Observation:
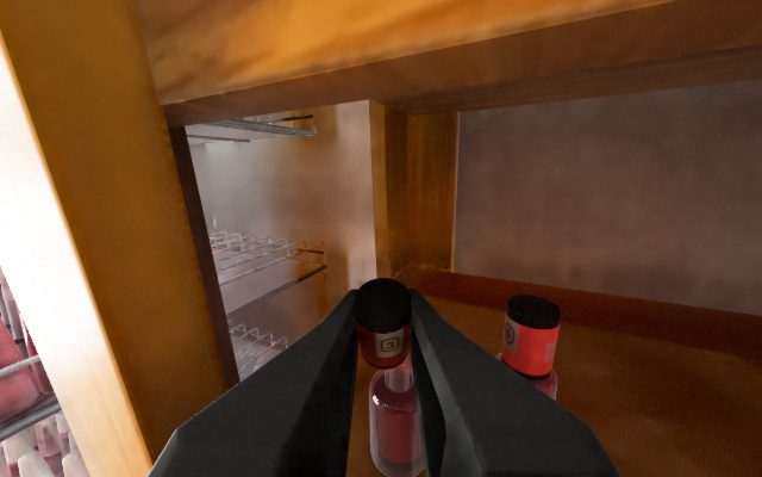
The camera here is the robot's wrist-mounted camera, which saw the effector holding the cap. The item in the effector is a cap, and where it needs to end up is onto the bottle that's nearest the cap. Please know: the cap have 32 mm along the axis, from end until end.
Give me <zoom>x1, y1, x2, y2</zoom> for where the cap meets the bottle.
<zoom>310, 230, 460, 380</zoom>
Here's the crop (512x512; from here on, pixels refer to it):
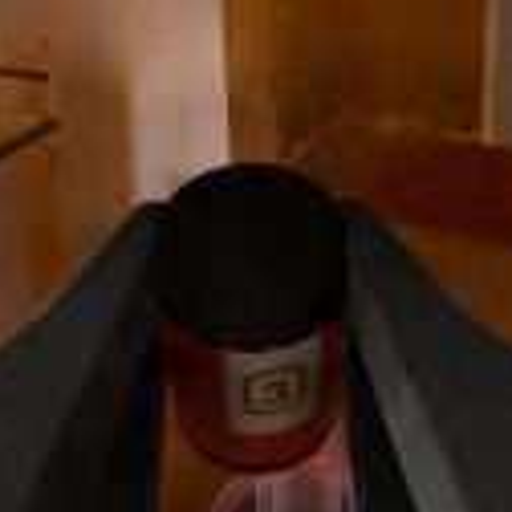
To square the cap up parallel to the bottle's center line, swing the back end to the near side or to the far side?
Far side
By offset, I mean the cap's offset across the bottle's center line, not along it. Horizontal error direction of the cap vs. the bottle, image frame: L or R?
L
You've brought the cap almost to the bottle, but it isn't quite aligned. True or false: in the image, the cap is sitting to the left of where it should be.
True
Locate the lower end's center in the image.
(255, 391)
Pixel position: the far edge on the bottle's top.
(302, 409)
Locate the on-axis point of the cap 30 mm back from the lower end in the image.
(251, 243)
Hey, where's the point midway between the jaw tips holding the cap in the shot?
(253, 239)
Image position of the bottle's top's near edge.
(306, 479)
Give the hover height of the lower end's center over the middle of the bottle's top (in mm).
8.1 mm
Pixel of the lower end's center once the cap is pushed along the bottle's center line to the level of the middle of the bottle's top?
(257, 445)
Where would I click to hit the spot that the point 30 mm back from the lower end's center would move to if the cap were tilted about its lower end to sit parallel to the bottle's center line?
(249, 177)
